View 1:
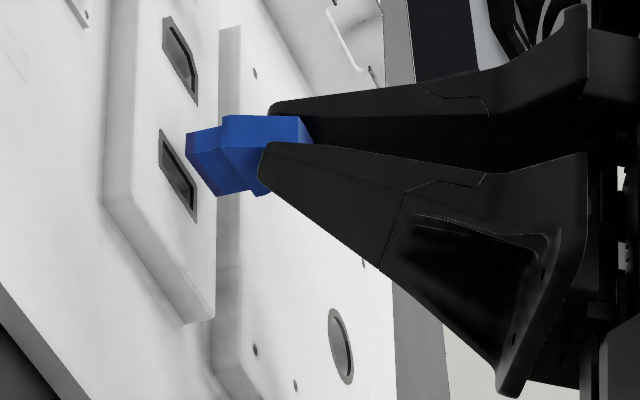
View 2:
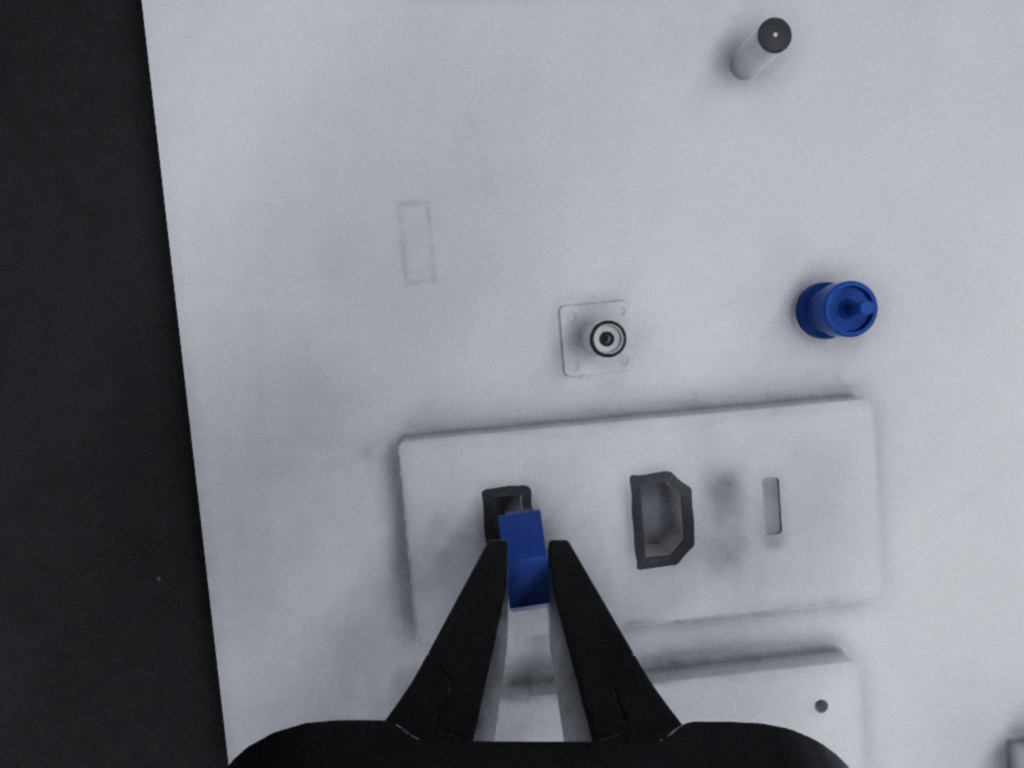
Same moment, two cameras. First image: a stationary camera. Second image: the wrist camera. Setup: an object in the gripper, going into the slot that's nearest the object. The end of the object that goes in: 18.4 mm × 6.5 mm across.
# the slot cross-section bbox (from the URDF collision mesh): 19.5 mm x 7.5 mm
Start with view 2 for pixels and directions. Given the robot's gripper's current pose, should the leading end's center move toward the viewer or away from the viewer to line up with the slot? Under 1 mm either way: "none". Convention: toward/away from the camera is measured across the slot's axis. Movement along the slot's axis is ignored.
toward
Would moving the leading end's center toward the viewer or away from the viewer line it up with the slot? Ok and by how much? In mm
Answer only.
toward, 2.4 mm
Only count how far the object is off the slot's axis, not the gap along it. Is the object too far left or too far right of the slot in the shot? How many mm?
Right, 2.8 mm
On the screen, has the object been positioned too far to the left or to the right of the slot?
It has been positioned too far to the right.
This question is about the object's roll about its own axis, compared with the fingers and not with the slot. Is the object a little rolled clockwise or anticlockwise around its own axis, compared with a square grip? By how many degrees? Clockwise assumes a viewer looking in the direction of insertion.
anticlockwise, 9°
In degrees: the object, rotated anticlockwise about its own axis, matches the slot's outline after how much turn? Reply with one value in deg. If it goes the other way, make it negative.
-4
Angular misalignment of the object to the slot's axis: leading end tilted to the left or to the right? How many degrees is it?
right, 3°
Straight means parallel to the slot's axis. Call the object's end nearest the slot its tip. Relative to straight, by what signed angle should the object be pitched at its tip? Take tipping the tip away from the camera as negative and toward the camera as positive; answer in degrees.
+2°
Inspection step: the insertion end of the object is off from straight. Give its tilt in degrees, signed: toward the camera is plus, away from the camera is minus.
-2°
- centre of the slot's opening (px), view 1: [178, 175]
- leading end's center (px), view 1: [200, 165]
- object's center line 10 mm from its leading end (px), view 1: [240, 157]
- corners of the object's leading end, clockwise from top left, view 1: [185, 133], [216, 175], [215, 197], [184, 155]
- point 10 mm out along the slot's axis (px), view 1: [217, 166]
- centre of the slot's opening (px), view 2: [510, 535]
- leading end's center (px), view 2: [525, 548]
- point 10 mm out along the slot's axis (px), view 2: [512, 547]
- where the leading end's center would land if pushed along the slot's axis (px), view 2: [523, 542]
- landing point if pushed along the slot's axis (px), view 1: [181, 170]
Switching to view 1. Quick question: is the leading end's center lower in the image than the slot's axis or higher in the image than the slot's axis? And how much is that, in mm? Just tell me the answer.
higher, 1.1 mm
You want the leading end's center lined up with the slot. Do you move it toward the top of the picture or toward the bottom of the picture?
down
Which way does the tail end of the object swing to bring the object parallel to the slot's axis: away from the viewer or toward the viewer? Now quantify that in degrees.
away, 3°
